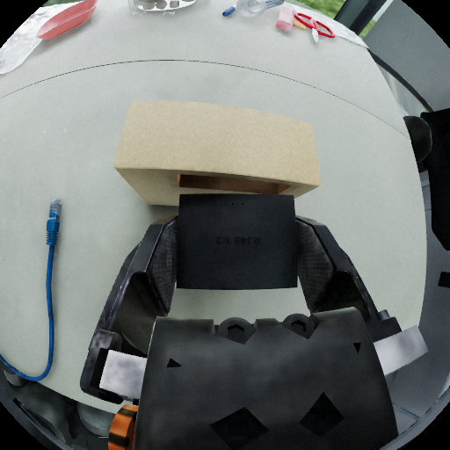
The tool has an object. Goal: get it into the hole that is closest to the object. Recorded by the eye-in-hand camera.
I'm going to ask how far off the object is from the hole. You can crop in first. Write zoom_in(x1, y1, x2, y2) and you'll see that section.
zoom_in(140, 160, 340, 360)
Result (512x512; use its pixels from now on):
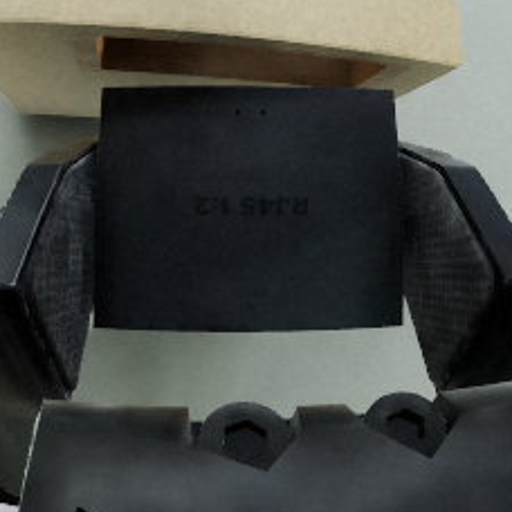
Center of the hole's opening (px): (240, 64)
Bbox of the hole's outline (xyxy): [94, 36, 389, 90]
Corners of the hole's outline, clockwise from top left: (94, 36), (389, 65), (350, 90), (100, 69)
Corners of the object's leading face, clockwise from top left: (100, 86), (395, 89), (368, 116), (119, 114)
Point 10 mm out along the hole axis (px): (239, 113)
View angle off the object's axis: 72°
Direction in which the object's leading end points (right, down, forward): [0.01, -0.98, 0.19]
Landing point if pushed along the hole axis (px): (248, 69)
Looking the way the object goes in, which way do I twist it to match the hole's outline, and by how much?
Clockwise, 10°
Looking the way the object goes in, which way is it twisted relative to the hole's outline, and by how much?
Counterclockwise, 10°
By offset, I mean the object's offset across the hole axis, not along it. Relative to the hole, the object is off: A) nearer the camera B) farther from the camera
B
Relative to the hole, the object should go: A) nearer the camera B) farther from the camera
A
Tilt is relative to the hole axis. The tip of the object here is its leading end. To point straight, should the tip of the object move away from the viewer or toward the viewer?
toward
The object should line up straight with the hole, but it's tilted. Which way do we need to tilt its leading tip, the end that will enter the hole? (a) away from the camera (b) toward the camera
b
